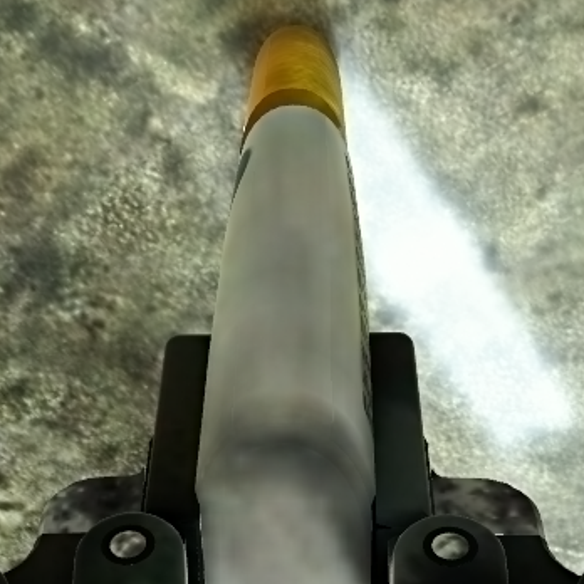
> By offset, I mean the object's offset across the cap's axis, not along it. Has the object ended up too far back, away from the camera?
No
